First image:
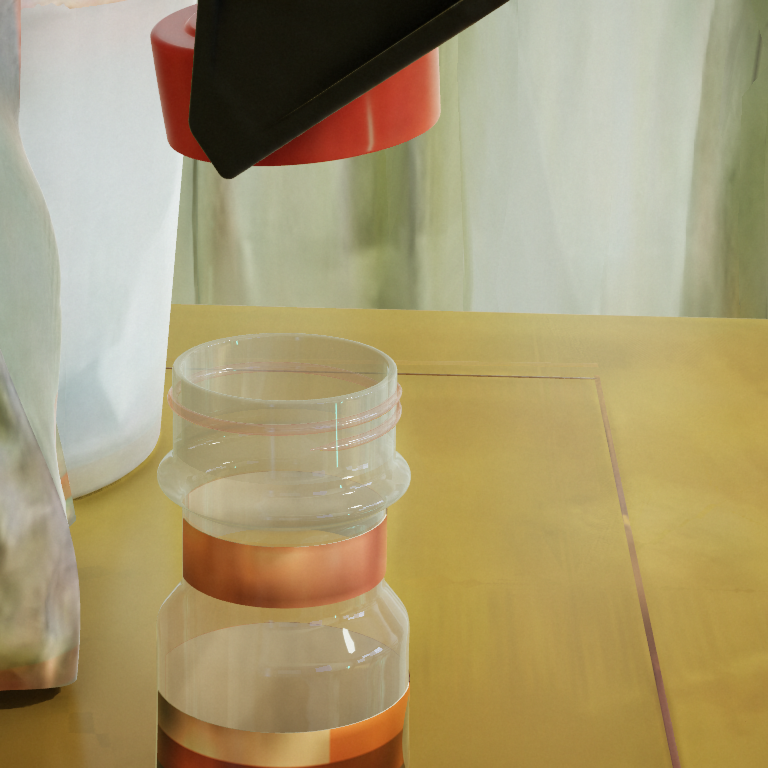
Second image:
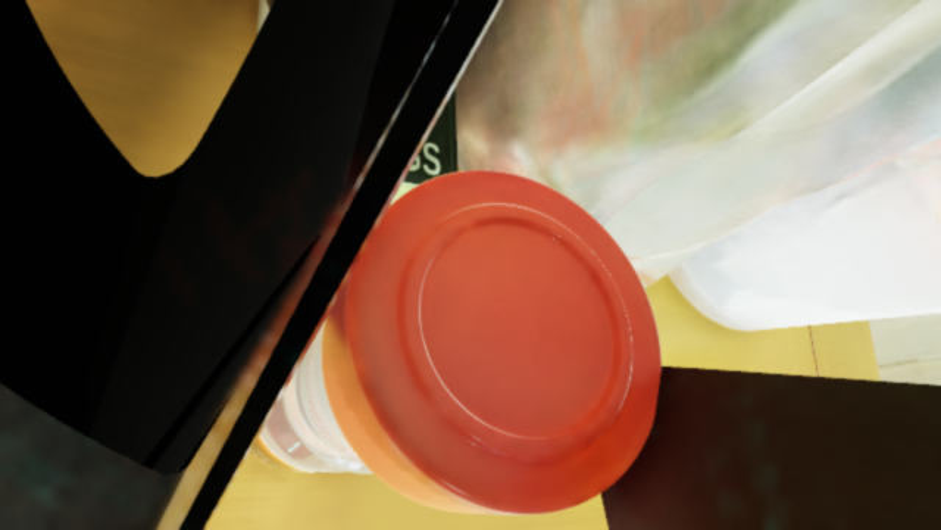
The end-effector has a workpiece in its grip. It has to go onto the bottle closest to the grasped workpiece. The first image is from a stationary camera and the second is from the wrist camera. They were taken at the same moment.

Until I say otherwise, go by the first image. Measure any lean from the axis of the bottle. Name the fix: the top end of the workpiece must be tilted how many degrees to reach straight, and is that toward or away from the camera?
3.2 degrees away from the camera
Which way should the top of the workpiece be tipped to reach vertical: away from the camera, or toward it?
away
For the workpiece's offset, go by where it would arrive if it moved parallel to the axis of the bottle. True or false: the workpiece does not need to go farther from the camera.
False
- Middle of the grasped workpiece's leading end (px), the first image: x=304, y=125
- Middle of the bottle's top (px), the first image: x=285, y=365
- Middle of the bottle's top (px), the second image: x=403, y=371
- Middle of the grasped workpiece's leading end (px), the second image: x=465, y=357
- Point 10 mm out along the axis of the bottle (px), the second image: x=420, y=366
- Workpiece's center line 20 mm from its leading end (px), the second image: x=521, y=324
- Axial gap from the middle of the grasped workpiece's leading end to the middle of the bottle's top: 50.0 mm
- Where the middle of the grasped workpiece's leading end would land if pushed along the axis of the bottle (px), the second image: x=369, y=384
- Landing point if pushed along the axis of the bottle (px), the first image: x=301, y=380
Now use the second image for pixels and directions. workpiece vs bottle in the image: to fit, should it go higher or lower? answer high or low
high
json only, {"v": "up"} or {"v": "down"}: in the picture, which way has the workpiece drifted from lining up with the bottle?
{"v": "down"}
